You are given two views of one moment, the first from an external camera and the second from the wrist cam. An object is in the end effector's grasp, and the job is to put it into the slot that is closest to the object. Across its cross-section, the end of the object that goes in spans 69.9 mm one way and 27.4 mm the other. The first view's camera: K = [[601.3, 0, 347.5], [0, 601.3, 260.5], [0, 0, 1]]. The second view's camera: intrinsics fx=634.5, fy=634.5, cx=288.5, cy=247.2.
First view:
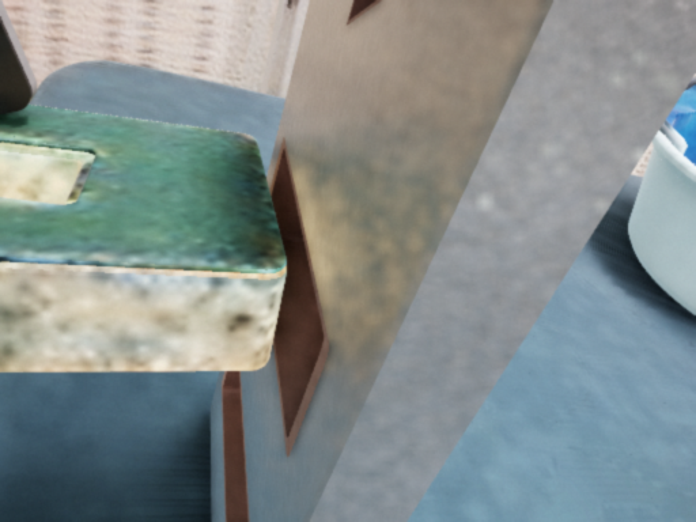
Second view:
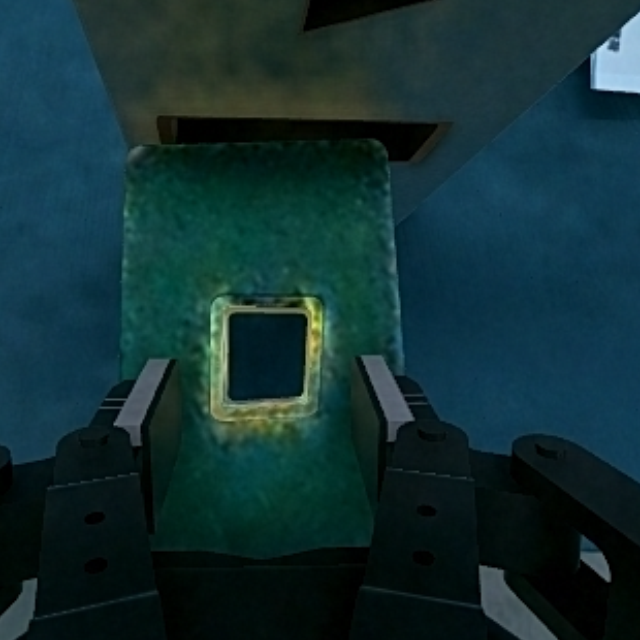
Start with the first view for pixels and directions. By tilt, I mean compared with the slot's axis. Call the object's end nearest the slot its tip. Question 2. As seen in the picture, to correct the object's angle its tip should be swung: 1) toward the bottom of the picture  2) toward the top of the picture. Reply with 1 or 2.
1

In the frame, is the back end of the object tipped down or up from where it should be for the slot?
down

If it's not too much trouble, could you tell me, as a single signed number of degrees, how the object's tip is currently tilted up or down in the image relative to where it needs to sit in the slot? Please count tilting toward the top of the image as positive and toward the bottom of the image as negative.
+3°

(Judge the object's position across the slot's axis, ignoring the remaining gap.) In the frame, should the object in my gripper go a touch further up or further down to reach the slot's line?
down

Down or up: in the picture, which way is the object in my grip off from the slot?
up

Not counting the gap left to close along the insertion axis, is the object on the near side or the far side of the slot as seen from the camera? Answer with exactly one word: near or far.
far

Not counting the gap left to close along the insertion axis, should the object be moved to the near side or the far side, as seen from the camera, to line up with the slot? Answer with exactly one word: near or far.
near
